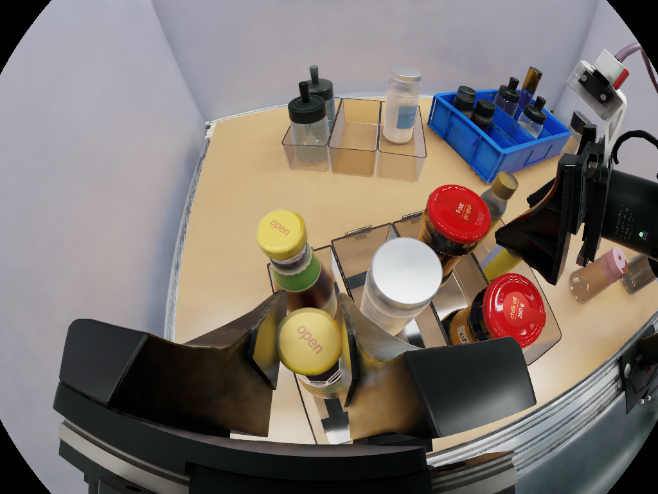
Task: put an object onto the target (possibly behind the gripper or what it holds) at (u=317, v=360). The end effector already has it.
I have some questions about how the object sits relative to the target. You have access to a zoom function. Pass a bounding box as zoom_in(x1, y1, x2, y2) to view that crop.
zoom_in(250, 280, 370, 400)
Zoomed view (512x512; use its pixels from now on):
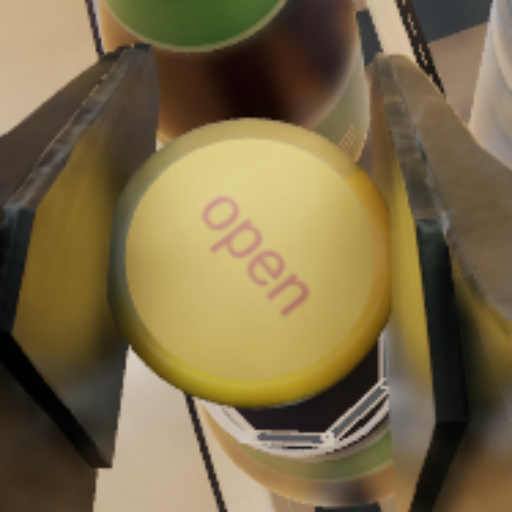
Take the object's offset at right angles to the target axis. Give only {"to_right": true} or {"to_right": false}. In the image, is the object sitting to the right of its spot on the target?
{"to_right": false}
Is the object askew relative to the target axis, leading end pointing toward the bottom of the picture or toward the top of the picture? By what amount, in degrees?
1° down
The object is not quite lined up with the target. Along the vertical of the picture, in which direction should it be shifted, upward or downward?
Downward
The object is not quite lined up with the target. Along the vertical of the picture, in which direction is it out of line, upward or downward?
Upward
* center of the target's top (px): (286, 342)
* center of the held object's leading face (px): (254, 273)
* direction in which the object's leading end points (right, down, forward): [-0.03, 0.49, 0.87]
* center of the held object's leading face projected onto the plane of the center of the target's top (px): (257, 276)
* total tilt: 5°
